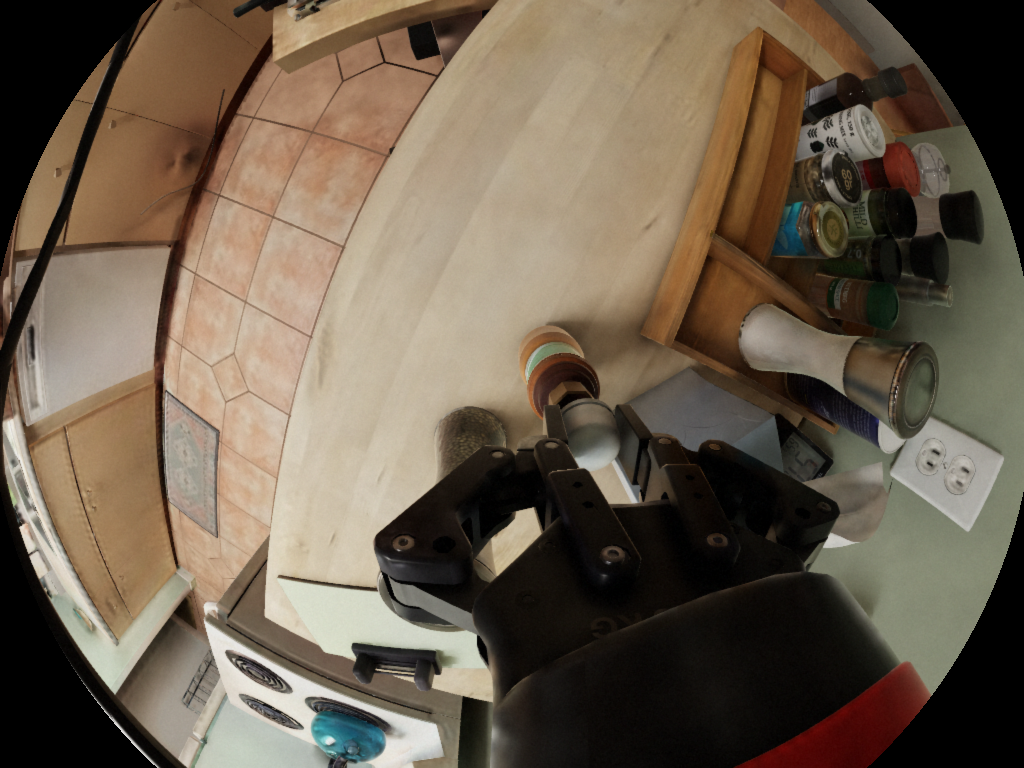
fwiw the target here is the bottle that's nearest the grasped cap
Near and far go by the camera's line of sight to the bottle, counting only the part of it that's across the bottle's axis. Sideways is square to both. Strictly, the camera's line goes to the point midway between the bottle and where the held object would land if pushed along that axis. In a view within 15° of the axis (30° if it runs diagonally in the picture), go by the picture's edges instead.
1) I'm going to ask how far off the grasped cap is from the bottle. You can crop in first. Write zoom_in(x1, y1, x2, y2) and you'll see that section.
zoom_in(510, 360, 630, 480)
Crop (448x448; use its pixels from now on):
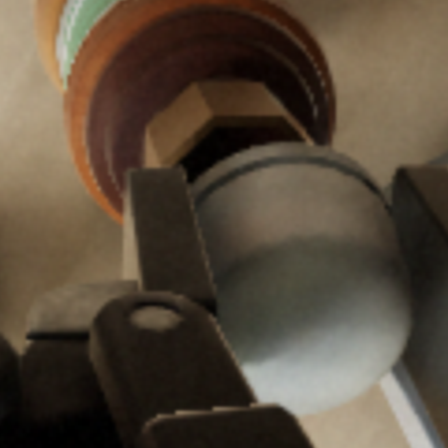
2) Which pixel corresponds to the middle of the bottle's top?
(242, 197)
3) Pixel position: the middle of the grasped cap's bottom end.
(278, 241)
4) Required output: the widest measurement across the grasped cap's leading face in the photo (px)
231
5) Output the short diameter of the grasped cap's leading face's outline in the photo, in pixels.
187
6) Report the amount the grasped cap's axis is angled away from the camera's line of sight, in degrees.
36
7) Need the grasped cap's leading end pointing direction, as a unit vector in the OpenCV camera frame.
[0.01, -0.47, 0.88]
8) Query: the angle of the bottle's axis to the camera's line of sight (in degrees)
24
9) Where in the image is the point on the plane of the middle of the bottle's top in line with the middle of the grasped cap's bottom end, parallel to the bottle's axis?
(265, 216)
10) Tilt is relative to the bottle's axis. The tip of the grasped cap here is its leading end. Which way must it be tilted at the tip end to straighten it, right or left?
left
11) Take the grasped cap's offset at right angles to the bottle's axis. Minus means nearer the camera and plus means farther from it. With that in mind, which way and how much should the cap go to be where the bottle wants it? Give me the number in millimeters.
-4 mm
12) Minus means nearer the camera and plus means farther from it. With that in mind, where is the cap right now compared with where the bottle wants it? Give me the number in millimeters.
+4 mm
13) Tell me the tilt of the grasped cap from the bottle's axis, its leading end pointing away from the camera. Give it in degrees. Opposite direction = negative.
-10
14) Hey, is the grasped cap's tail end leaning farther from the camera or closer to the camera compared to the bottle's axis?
Farther
